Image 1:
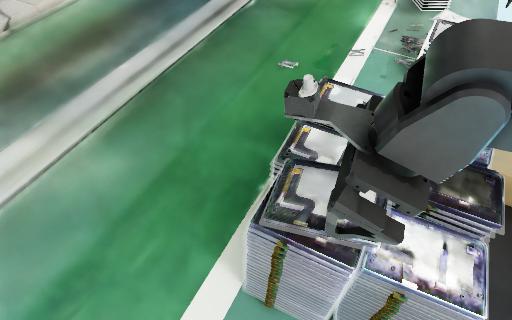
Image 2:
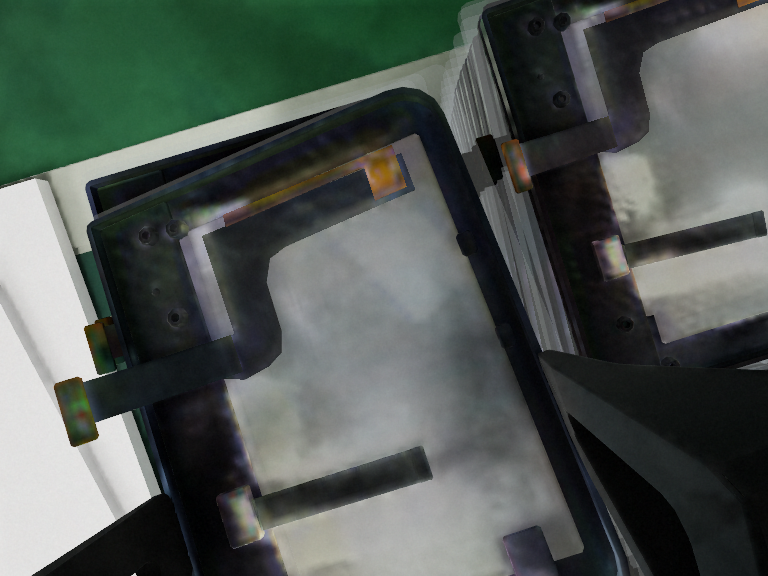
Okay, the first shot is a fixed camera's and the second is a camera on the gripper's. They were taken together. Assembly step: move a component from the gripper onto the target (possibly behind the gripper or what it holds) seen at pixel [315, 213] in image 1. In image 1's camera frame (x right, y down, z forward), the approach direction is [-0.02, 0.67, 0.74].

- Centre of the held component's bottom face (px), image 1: (328, 200)
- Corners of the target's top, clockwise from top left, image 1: (282, 167), (378, 204), (355, 270), (249, 222)
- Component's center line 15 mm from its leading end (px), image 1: (328, 191)
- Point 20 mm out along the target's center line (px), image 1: (317, 202)
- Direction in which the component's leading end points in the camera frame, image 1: [0.16, 0.67, 0.72]
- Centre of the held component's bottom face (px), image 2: (343, 391)
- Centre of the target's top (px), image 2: (304, 354)
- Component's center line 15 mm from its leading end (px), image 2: (326, 398)
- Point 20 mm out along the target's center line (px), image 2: (288, 369)
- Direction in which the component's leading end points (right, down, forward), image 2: [0.17, 0.09, 0.98]
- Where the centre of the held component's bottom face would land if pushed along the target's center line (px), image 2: (351, 375)
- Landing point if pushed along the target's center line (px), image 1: (325, 209)
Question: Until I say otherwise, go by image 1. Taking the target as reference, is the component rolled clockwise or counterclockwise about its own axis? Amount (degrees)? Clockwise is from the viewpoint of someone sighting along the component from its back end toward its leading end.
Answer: 6.2° counterclockwise
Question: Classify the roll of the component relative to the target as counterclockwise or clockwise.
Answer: Counterclockwise
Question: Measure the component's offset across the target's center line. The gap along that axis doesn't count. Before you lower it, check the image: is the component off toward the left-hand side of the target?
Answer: No
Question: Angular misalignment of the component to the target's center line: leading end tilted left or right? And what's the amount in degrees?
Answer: 10.1° right
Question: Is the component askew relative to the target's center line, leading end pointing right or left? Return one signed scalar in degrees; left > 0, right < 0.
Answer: -10.1
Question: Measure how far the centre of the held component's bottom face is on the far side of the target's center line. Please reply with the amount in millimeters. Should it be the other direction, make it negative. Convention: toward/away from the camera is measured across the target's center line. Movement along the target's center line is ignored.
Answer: +9.4
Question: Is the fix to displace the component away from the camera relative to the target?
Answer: No
